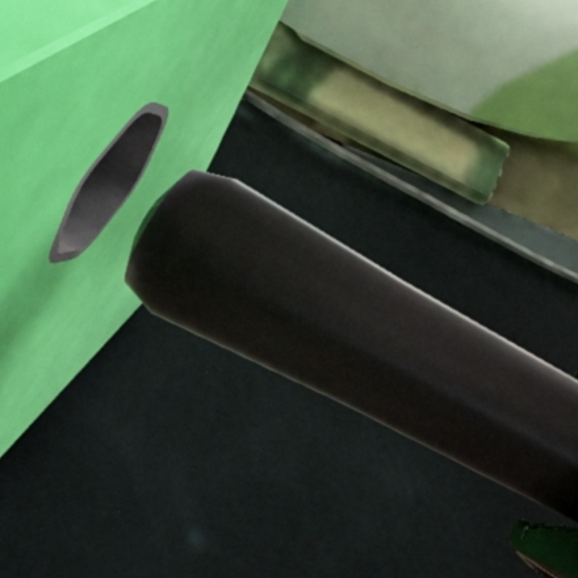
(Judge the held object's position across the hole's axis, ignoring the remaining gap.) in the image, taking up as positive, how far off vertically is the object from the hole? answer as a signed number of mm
-2 mm

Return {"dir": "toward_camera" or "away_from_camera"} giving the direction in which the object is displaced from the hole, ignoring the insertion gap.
{"dir": "toward_camera"}

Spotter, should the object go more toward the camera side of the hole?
No

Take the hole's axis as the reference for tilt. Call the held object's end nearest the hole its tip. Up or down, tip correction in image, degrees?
Up 2°

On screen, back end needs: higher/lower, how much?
Lower, 2°

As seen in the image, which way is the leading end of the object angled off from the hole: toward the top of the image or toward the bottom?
bottom
